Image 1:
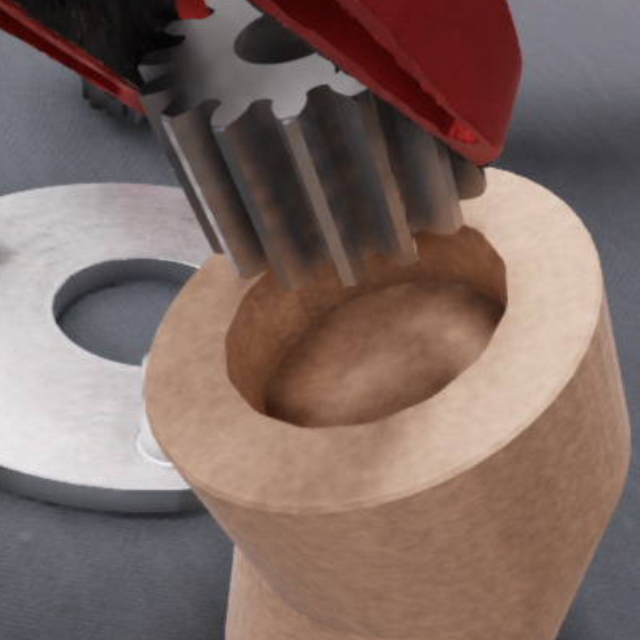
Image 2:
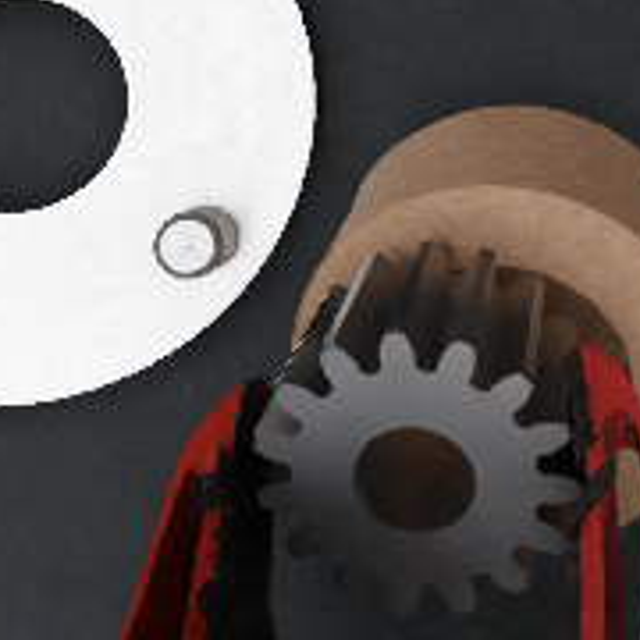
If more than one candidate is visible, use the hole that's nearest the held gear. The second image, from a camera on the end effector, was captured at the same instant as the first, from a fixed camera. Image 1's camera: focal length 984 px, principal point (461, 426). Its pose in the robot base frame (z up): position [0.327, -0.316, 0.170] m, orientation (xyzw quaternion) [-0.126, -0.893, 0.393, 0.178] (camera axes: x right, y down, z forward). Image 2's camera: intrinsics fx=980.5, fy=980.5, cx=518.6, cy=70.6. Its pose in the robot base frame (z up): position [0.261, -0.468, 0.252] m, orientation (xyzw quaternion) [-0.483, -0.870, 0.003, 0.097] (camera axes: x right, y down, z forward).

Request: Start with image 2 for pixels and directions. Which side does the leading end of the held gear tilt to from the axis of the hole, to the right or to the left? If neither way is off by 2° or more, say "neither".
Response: neither

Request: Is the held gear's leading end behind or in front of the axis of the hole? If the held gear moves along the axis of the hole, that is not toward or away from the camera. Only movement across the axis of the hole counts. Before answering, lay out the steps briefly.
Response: Image 2: leading end at (445, 367), hole at (499, 382)
Image 1: leading end at (347, 194), hole at (363, 311)
Let g be the gap along the axis, d the offset away from image 2's camera, and s the offset to the right in image 2
s ≈ -8.9 mm
In image 2 it looks -0.4 mm out along the axis: 0.6 g + 0.8 d + 0.03 s = -0.4
In image 1 it looks 16.4 mm out along the axis: 0.76 g - 0.24 d - 0.6 s = 16.4
Solving: g = 11.7 mm, d = -9.0 mm
Answer: in front

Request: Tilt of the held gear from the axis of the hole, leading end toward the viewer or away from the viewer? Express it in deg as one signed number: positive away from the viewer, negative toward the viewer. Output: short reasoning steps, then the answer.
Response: Leading end at (445, 367)
20 mm back along its center line: (422, 452)
If it were straight, that would be at (418, 459)
The difference has a component of 7.2 px toward the viewer
At about 6.14 px/mm, that's 7.2 / 6.14 = 1.2 mm
Its tail end leans asin(1.2 / 20) = 3° that way, so its leading end points away from the viewer
Answer: 3
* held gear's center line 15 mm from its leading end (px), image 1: (316, 104)
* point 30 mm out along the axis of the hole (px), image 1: (287, 143)
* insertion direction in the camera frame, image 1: [0.24, 0.61, 0.75]
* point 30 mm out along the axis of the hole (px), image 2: (473, 518)
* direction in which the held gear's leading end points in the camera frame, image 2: [0.08, -0.27, 0.96]
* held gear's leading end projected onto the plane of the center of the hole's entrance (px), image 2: (457, 324)
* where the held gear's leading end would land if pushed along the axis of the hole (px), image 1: (372, 254)

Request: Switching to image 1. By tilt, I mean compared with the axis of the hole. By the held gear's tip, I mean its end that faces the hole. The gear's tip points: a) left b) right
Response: a

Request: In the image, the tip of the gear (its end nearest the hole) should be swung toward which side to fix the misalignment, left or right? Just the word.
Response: right
